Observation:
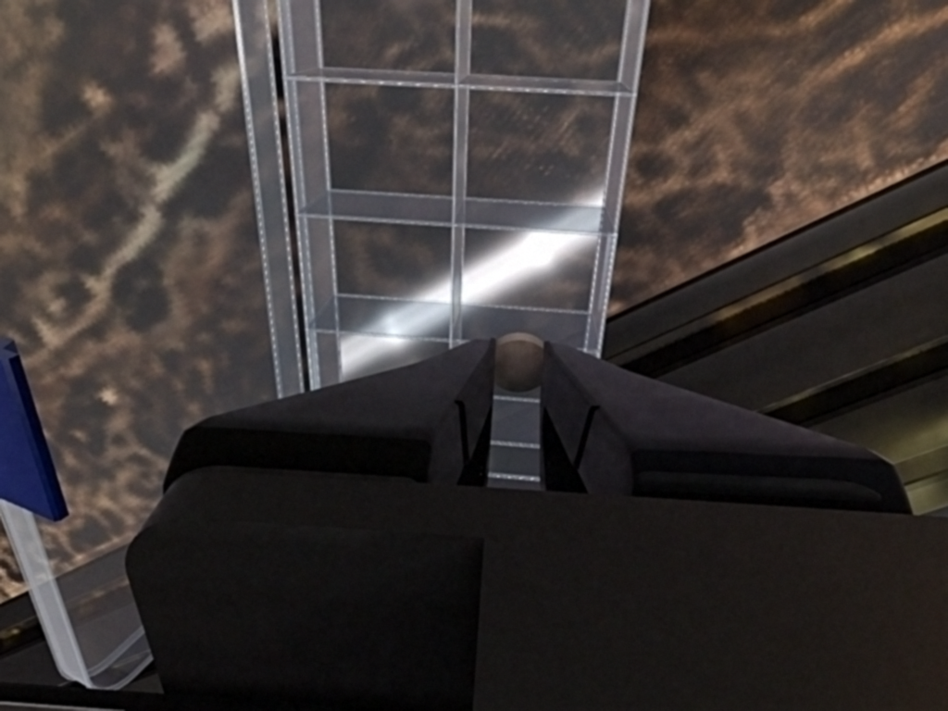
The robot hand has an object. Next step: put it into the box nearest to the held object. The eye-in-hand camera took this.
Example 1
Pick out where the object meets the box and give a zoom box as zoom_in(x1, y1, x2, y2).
zoom_in(370, 180, 680, 490)
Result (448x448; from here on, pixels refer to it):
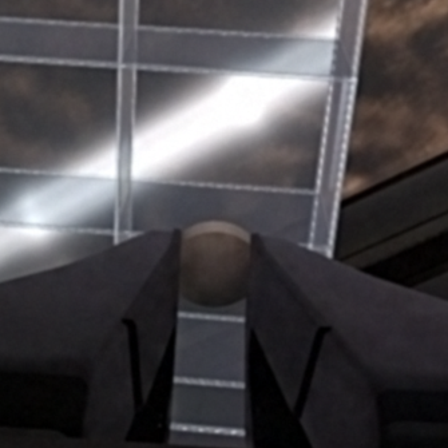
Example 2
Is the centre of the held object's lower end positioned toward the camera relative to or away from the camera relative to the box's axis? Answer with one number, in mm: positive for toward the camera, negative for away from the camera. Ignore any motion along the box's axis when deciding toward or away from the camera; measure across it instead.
-9
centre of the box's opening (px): (228, 159)
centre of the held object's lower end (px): (214, 254)
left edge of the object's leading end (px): (168, 253)
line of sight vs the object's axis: 35 degrees
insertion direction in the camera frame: [0.09, -0.46, 0.88]
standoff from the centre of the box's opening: 11 mm
